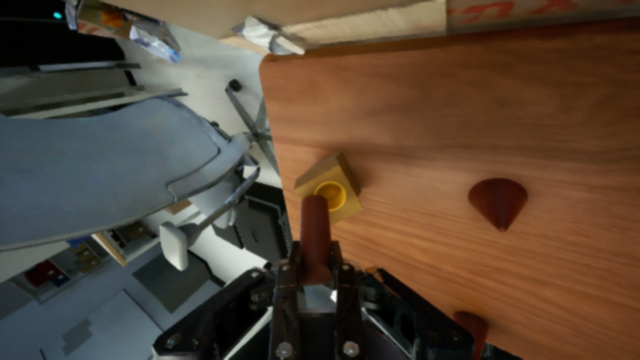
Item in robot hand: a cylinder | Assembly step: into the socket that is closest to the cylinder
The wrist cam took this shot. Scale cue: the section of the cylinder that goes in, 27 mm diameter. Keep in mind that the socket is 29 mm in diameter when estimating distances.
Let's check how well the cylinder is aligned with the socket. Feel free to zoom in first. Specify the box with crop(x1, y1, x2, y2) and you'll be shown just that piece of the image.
crop(210, 150, 370, 310)
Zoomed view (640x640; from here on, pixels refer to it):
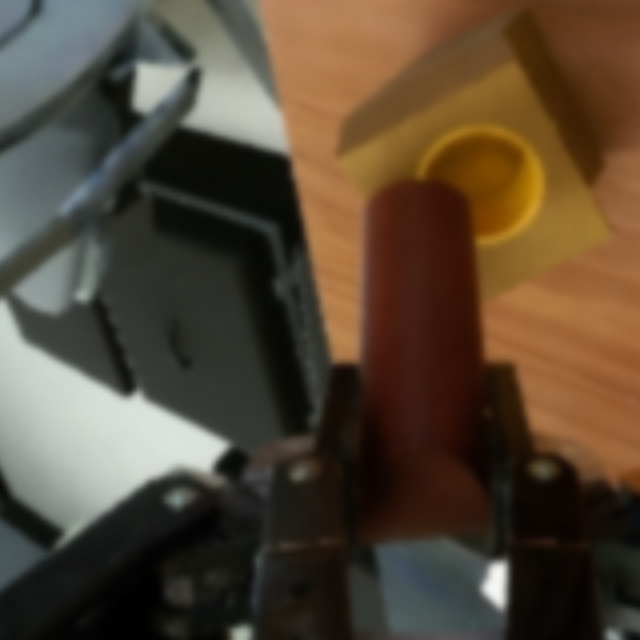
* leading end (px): (418, 213)
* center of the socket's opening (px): (479, 186)
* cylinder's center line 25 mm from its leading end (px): (420, 301)
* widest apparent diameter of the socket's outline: 114 px
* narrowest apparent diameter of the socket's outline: 105 px
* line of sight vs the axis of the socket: 24°
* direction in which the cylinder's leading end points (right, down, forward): [-0.04, -0.72, 0.70]
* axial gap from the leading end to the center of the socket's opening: 7.0 mm
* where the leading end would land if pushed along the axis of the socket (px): (417, 201)
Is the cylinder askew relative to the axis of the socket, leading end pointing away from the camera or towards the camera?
towards
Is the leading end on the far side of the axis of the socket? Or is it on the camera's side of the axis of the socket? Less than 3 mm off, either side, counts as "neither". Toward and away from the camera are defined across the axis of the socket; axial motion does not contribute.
neither
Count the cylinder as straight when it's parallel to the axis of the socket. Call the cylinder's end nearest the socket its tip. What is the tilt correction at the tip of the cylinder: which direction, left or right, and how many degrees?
Left, 4°
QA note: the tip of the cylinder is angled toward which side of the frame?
Right
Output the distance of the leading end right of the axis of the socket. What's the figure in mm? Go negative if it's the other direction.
-16.1
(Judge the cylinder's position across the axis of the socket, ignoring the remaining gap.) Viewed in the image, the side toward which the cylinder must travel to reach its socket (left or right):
Right
